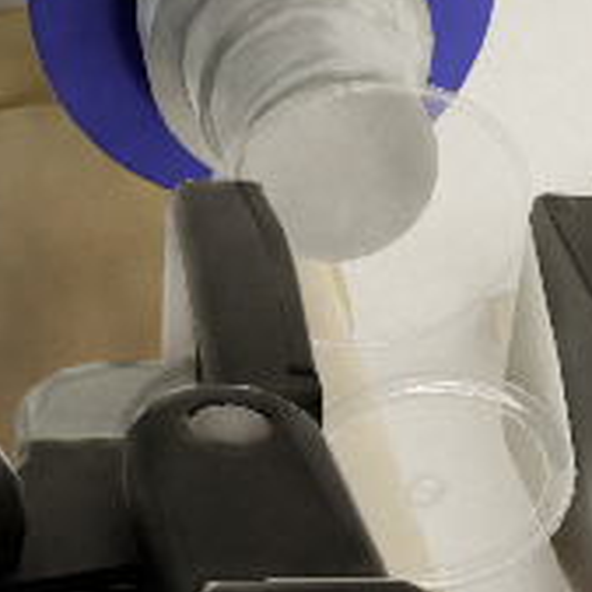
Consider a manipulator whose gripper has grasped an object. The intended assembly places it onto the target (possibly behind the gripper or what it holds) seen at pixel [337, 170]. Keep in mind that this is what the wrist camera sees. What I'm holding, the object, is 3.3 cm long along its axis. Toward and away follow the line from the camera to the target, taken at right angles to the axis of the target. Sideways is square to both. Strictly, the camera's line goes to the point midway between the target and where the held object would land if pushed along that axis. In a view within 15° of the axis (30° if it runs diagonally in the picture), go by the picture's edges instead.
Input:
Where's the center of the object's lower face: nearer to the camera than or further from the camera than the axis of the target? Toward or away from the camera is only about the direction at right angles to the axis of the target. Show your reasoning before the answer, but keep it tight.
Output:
Leading end at (366, 217), target at (337, 170)
Gap along the axis ≈ 4.5 mm
Pushed straight on, it lands at (357, 196)
Its miss has a component of 31.4 px further from the camera
Scale that way ≈ 10.75 px/mm
Offset = 31.4 / 10.75 = 2.9 mm
Final answer: further
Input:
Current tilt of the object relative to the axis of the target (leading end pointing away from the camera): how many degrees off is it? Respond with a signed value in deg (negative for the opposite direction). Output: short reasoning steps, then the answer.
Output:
If it were straight, the object would be seen about 25° from end-on
It's seen about 37° from end-on
Its rear end leans 37 - 25 = 12° further from the camera, so its leading end points nearer to the camera
Final answer: -12
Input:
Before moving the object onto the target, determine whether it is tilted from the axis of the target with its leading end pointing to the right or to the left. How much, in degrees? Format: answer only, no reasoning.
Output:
right, 6°
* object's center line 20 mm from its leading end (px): (400, 373)
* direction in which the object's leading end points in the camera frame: [0.02, -0.57, 0.82]
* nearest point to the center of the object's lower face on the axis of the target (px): (346, 191)
